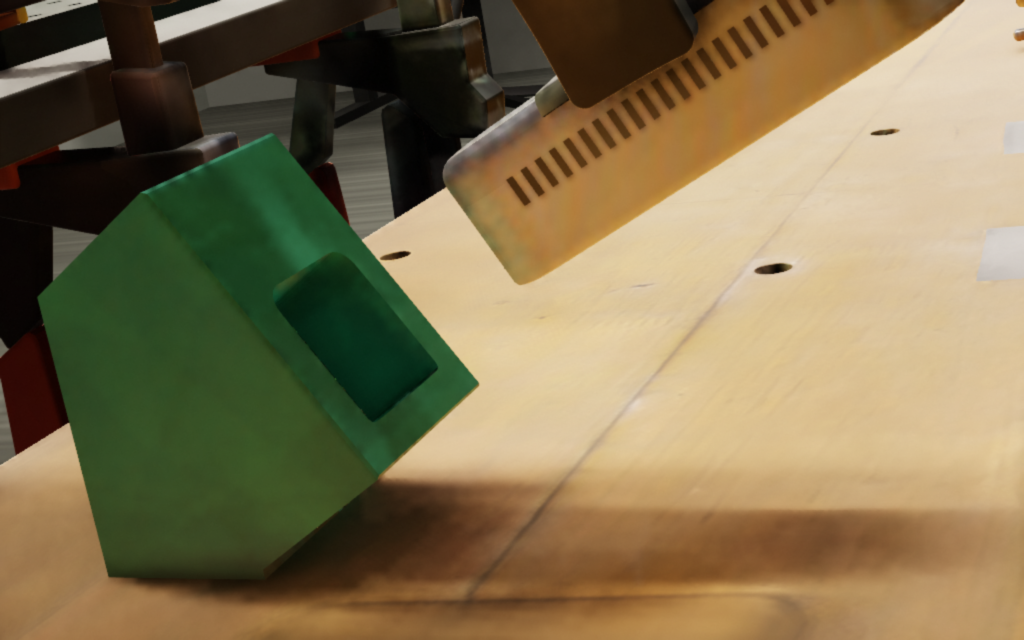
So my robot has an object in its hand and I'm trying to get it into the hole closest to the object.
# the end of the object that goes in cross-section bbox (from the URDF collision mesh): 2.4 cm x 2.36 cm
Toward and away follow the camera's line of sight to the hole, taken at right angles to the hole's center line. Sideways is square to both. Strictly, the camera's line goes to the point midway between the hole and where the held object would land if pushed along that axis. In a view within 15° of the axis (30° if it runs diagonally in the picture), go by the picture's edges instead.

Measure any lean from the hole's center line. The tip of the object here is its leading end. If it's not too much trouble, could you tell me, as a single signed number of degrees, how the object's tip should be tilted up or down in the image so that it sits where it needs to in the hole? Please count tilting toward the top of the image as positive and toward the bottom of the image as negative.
-6.3°

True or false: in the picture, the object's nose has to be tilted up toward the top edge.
False

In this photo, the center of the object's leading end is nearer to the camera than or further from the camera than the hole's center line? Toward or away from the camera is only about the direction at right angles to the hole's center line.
Further

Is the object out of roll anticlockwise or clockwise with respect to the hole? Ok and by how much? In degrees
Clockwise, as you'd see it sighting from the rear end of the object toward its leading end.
Anticlockwise, 4.8 degrees

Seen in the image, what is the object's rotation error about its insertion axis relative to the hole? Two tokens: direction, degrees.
anticlockwise 4.8

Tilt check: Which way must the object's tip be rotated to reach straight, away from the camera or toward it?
The tip must be rotated 4.0° away from the camera.

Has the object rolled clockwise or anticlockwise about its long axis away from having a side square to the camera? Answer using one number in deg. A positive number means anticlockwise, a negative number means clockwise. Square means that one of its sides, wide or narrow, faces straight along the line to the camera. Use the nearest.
5.3

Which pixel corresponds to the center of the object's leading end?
[480, 225]

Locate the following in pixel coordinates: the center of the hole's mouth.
[356, 332]

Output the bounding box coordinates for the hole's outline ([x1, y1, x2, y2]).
[264, 245, 440, 425]

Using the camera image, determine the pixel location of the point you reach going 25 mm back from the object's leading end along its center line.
[598, 146]

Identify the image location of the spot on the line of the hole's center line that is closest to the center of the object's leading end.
[479, 226]

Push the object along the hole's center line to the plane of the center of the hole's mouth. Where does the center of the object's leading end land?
[357, 330]

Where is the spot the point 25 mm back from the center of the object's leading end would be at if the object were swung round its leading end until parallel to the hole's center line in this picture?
[585, 135]
